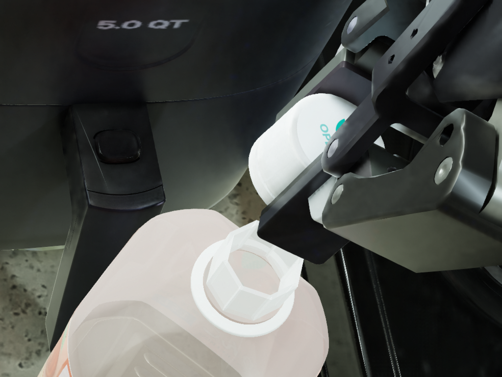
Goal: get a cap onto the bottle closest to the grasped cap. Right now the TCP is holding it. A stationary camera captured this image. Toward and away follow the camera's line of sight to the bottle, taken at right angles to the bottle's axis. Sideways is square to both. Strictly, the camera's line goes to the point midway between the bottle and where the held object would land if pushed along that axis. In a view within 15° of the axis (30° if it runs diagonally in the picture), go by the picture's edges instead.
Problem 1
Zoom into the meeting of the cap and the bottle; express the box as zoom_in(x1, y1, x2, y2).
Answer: zoom_in(200, 70, 440, 310)
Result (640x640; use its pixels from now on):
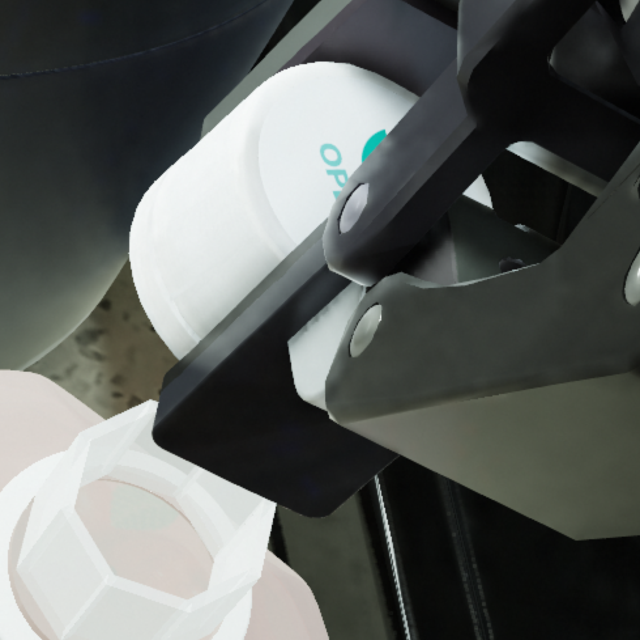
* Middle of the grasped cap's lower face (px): [260, 287]
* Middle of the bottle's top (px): [169, 504]
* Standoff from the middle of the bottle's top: 34 mm
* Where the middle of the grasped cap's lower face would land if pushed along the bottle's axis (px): [156, 422]
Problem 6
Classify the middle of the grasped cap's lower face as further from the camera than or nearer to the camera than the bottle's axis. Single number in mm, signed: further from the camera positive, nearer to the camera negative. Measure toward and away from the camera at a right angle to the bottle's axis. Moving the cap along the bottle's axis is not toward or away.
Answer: 7
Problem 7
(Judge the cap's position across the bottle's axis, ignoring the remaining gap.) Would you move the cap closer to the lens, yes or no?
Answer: Yes
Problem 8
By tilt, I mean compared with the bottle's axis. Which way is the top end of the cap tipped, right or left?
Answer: It's tipped right.
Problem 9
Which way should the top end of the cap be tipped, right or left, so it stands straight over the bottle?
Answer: It should be tipped left.
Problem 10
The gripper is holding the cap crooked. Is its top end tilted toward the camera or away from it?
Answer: away
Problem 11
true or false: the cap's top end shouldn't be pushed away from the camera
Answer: true
